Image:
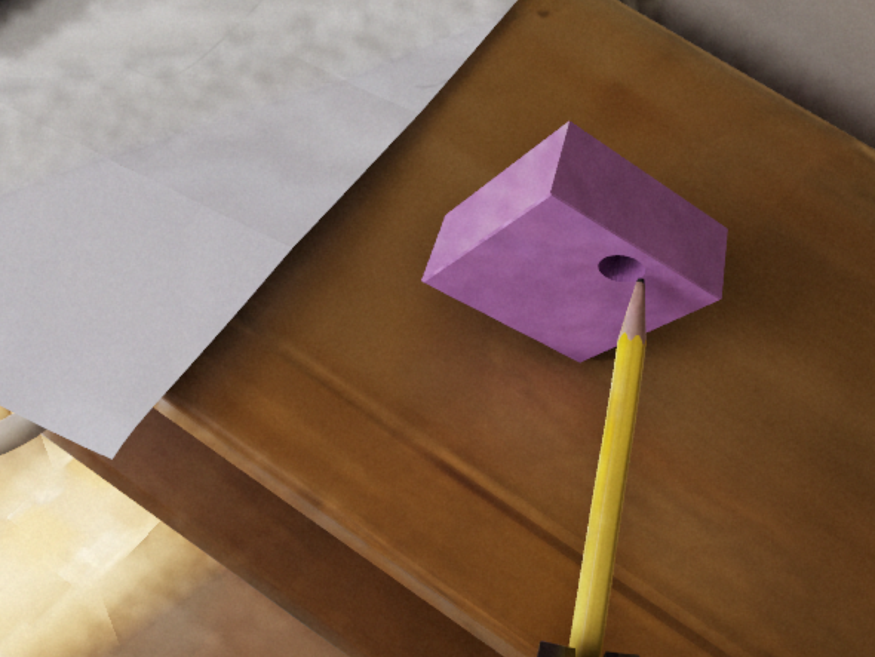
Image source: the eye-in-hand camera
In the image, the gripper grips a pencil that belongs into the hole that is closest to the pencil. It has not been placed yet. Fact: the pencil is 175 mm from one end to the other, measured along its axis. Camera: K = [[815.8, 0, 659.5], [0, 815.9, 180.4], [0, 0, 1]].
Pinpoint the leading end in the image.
[641, 277]

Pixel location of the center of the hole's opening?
[621, 269]

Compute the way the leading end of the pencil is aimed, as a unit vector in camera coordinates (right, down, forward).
[0.14, -0.88, 0.45]

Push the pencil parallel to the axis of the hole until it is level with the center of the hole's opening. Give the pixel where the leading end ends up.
[642, 273]

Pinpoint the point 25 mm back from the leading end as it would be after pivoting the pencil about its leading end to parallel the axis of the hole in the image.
[626, 366]

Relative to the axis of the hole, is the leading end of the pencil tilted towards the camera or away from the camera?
Towards

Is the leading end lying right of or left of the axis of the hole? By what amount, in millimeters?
5.3 mm right

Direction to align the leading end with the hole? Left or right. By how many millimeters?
5.3 mm left
